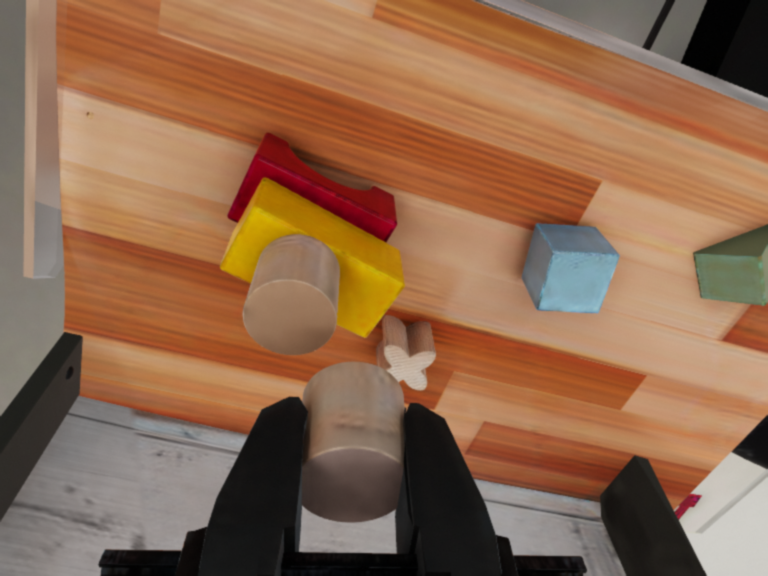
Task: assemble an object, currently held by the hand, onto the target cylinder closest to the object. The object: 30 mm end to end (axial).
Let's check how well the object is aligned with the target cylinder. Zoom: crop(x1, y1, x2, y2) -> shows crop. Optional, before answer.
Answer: crop(140, 150, 510, 520)
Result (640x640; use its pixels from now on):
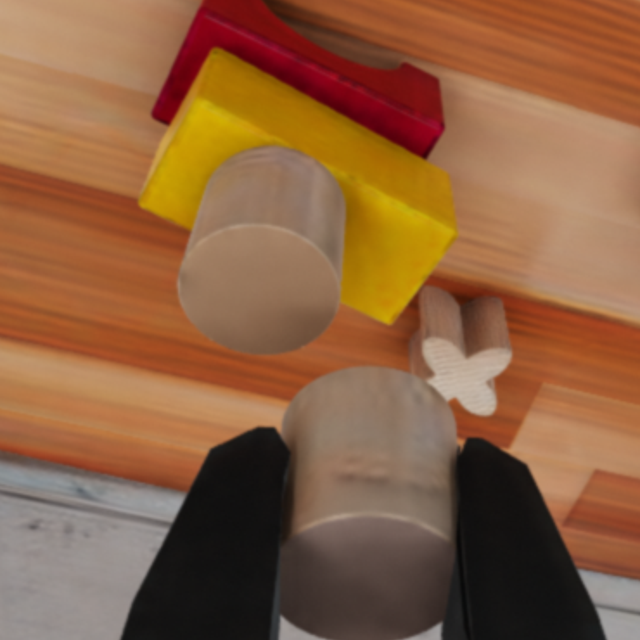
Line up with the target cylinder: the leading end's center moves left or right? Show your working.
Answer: Leading end at (369, 429), target cylinder at (259, 293)
Gap along the axis ≈ 19.8 mm
Pushed straight on, it lands at (370, 354)
Its miss has a component of 115.9 px right
Scale that way ≈ 5.55 px/mm
Offset = 115.9 / 5.55 = 20.9 mm
=> left
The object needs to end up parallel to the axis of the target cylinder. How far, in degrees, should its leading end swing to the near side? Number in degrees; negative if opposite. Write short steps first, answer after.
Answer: Leading end at (369, 429)
30 mm back along its center line: (366, 582)
If it were straight, that would be at (367, 580)
The difference has a component of 1.9 px to the far side
At about 4.65 px/mm, that's 1.9 / 4.65 = 0.4 mm
Its rear end leans asin(0.4 / 30) = 1° that way, so its leading end points to the near side
=> -1
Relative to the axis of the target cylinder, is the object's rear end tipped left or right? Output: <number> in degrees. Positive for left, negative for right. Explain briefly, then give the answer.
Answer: Leading end at (369, 429)
30 mm back along its center line: (366, 582)
If it were straight, that would be at (367, 580)
The difference has a component of 0.3 px left
At about 7.07 px/mm, that's 0.3 / 7.07 = 0.0 mm
Its rear end leans asin(0.0 / 30) = 0° that way
=> 0
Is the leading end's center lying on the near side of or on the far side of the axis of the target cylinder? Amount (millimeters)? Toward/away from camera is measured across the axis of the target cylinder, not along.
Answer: far side, 11.7 mm
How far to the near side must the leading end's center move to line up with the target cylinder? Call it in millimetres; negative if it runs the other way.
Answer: 11.7
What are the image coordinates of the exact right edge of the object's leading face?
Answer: (454, 436)
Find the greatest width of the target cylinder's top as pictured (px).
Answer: 165 px
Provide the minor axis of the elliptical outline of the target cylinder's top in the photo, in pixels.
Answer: 131 px
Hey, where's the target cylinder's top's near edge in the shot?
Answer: (262, 224)
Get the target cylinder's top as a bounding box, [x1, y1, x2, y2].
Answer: [176, 224, 340, 356]
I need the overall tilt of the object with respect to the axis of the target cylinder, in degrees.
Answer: 1°
